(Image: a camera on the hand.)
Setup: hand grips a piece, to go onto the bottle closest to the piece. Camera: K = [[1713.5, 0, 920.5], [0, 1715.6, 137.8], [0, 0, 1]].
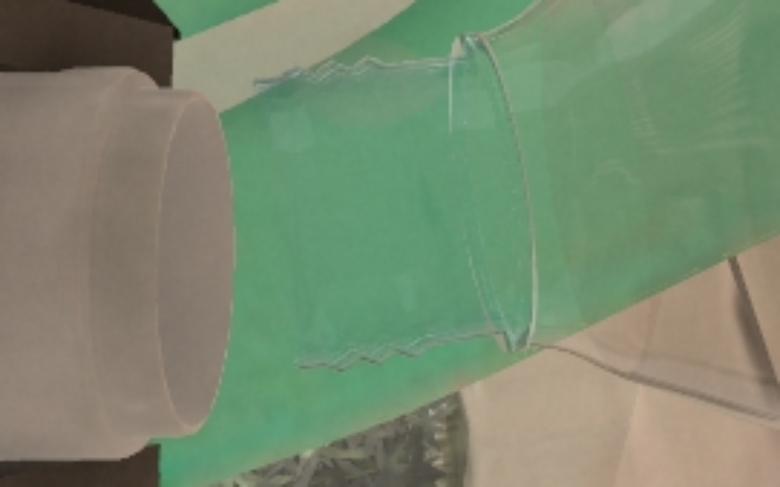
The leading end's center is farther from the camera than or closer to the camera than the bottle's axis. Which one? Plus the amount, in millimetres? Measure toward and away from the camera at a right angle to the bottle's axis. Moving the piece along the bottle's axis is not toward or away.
Hard to tell from this view: probably between 11.0 mm closer and 4.0 mm farther. A closer look or another angle would help.

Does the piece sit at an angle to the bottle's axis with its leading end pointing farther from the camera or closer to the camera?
closer

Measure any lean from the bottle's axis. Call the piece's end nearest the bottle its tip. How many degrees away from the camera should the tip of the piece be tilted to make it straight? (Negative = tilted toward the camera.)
13°

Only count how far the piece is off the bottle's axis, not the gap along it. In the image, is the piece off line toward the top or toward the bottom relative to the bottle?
Toward the bottom

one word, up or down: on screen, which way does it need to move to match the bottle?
up

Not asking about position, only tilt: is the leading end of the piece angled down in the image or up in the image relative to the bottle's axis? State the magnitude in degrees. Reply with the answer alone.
down, 9°

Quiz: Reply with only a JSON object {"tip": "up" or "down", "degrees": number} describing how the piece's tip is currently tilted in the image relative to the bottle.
{"tip": "down", "degrees": 9}

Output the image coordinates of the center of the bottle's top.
(301, 221)

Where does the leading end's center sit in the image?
(198, 261)

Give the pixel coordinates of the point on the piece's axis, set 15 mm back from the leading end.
(6, 262)

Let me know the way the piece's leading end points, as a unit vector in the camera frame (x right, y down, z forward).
[0.98, 0.00, 0.18]

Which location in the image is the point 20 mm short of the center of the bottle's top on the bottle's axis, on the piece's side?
(44, 260)

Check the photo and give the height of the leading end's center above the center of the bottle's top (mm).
8.6 mm

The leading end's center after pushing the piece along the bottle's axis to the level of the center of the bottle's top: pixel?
(305, 244)
